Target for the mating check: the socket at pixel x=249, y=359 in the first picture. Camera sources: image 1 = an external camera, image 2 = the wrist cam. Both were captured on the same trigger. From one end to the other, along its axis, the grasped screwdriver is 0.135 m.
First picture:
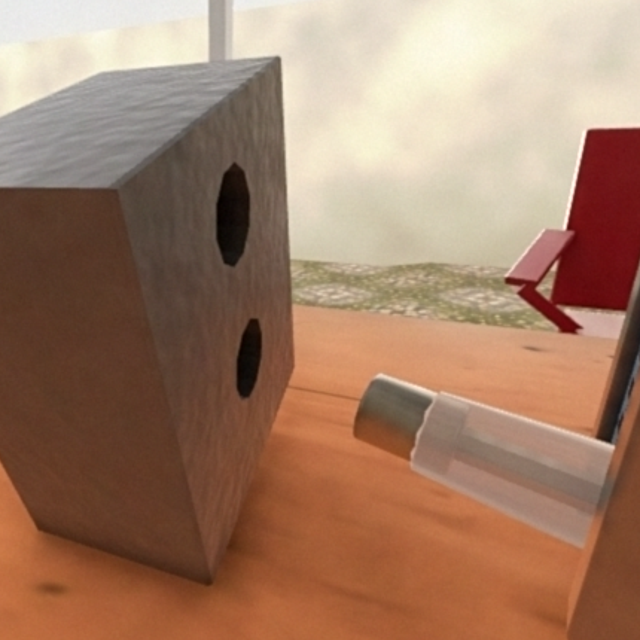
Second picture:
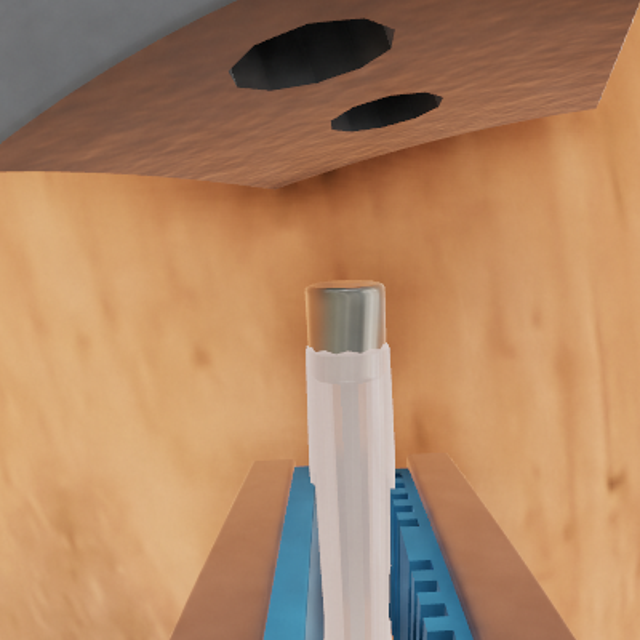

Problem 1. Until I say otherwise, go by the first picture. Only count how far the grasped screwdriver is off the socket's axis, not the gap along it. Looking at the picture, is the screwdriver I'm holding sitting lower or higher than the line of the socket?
lower

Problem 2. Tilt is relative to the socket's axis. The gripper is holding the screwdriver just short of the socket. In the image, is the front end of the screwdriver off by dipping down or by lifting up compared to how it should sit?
up

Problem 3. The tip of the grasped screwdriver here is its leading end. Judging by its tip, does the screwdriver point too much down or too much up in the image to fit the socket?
up

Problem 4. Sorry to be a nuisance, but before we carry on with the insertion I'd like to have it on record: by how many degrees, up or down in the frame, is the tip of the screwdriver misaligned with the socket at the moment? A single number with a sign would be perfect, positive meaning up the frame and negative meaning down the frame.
+12°

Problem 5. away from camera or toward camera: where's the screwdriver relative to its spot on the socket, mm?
toward camera, 9.1 mm

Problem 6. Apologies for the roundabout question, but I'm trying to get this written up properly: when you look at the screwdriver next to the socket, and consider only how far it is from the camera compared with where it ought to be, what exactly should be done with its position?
Move it farther from the camera

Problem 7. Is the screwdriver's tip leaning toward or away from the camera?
It's leaning away from the camera.

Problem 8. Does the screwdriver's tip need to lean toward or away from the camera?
It needs to lean toward the camera.

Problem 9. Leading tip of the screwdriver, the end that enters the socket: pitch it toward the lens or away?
Toward the lens
